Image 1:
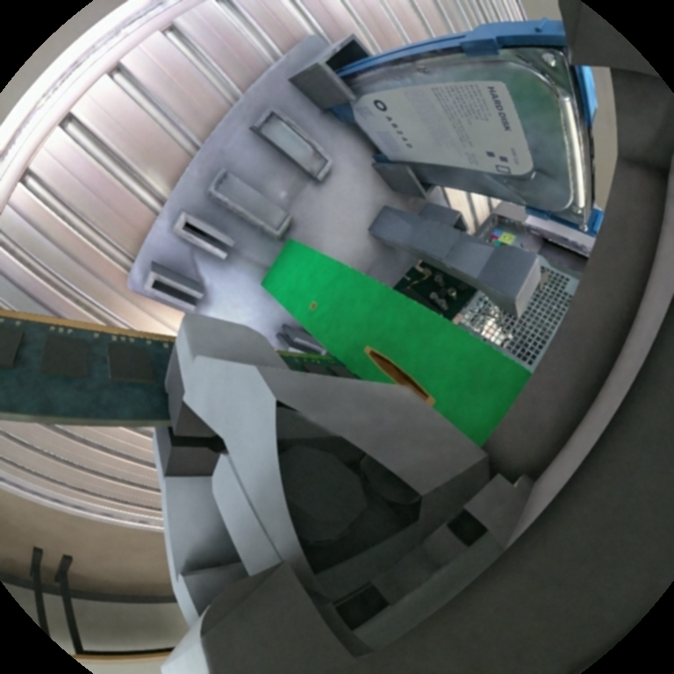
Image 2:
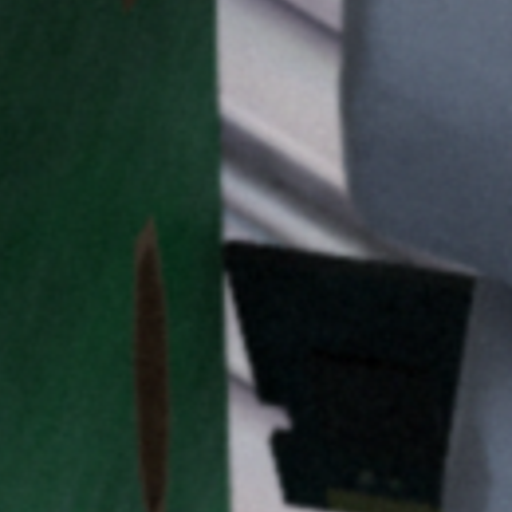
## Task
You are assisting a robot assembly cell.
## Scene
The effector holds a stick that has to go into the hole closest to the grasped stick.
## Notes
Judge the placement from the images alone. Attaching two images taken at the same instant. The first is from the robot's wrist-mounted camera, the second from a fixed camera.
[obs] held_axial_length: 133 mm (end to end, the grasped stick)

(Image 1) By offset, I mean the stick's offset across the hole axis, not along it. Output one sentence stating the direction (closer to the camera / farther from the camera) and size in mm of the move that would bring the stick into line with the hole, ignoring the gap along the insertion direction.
Move it 13.1 mm closer to the camera.
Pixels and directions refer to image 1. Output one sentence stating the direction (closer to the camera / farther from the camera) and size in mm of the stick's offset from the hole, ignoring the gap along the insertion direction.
The stick is 13.1 mm farther from the camera.
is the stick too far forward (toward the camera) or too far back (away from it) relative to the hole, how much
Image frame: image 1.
too far back, 13.1 mm
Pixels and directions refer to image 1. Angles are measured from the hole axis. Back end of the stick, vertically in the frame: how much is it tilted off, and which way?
10°, down
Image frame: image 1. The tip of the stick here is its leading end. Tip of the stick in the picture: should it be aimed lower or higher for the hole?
lower
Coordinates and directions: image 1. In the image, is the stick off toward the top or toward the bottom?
Bottom
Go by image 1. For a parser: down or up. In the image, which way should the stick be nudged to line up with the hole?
up
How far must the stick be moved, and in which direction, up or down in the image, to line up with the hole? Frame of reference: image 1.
7.0 mm up
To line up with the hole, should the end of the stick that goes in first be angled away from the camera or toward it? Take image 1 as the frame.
toward
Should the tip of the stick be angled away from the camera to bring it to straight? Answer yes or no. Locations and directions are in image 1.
no
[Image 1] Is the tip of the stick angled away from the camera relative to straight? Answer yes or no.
yes
